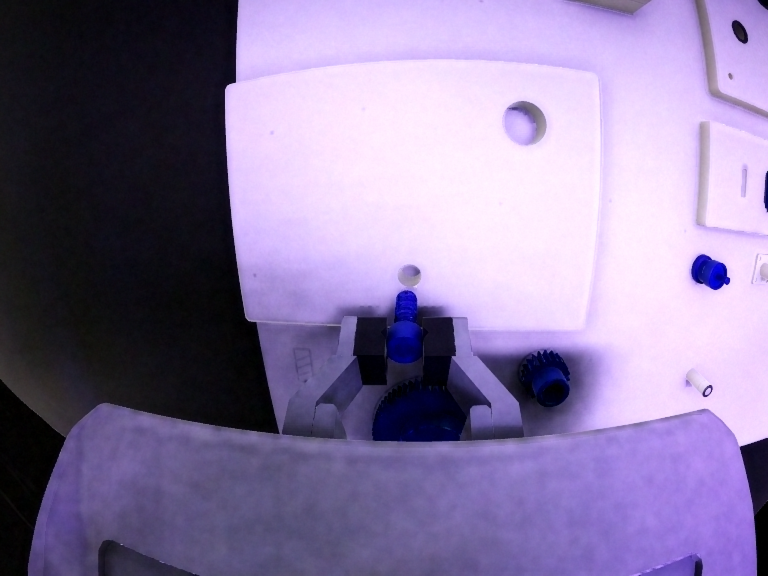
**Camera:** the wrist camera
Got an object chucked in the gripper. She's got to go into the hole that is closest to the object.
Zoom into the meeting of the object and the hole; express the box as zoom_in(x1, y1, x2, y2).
zoom_in(310, 230, 450, 370)
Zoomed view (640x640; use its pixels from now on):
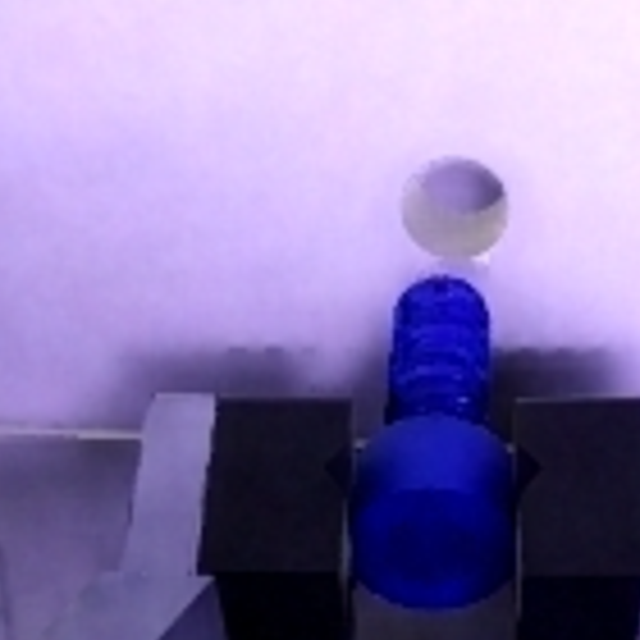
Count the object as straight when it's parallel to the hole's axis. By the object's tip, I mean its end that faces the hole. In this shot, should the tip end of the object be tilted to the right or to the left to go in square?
It should be tilted to the right.
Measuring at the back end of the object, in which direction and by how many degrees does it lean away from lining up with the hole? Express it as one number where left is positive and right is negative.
-6°
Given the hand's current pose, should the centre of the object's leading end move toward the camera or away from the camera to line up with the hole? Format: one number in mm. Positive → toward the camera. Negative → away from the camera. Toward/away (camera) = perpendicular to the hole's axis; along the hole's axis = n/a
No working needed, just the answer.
8.7
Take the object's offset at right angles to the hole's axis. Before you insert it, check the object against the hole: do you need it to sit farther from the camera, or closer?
Closer
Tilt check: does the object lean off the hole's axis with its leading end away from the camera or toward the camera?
toward
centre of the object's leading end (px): (442, 314)
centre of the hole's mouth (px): (454, 209)
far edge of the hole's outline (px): (443, 259)
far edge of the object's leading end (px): (432, 352)
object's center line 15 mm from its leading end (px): (438, 430)
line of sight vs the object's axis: 37°
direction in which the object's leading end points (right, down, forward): [0.07, -0.58, 0.81]
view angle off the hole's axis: 17°
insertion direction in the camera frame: [0.13, -0.32, 0.94]
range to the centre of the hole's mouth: 13.9 cm
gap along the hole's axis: 2.1 mm
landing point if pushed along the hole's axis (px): (444, 306)
